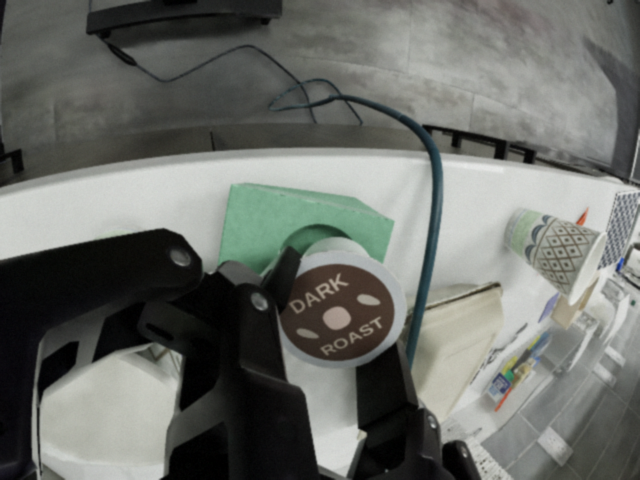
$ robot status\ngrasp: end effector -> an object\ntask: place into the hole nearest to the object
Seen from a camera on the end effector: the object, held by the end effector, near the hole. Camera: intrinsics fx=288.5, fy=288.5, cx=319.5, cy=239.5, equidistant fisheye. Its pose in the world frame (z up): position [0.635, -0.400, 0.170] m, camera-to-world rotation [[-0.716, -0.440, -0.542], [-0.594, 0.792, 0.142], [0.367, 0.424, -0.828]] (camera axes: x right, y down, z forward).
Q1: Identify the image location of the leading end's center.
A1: x=336, y=271

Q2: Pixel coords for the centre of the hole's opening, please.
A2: x=318, y=265

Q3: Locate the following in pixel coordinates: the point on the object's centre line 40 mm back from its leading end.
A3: x=336, y=312

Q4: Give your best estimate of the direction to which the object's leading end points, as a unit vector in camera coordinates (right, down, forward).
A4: [0.05, -0.28, 0.96]

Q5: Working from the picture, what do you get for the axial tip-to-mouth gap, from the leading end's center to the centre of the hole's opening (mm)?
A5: 2.3 mm

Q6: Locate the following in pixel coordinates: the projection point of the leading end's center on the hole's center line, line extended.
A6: x=318, y=266

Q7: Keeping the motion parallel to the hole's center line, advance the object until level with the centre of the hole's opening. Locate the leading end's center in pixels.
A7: x=335, y=270

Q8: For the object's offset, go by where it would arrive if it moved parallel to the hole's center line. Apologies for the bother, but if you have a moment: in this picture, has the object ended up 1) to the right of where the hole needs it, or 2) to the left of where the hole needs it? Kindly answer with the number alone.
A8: 1

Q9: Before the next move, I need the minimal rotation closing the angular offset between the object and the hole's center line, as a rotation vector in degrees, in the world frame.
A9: [6, -1, -3]

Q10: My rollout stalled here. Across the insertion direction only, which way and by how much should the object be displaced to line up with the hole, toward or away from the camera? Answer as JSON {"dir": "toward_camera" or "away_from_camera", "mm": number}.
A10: {"dir": "toward_camera", "mm": 4.5}

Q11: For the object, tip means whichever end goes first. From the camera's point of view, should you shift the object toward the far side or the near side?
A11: The near side

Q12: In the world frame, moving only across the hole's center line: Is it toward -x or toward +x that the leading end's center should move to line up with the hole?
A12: +x

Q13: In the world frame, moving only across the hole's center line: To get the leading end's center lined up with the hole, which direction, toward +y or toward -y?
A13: +y

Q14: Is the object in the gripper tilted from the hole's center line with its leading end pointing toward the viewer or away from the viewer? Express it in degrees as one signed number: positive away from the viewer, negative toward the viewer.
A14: -3

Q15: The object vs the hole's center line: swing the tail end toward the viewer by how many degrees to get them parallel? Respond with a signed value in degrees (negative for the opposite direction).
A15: 3

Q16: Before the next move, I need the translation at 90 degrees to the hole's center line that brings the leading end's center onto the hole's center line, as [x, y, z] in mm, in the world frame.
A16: [7.9, 3.0, -3.5]

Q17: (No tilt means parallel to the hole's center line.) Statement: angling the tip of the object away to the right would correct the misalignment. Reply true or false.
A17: false

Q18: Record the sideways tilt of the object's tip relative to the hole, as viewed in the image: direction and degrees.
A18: Right, 6°
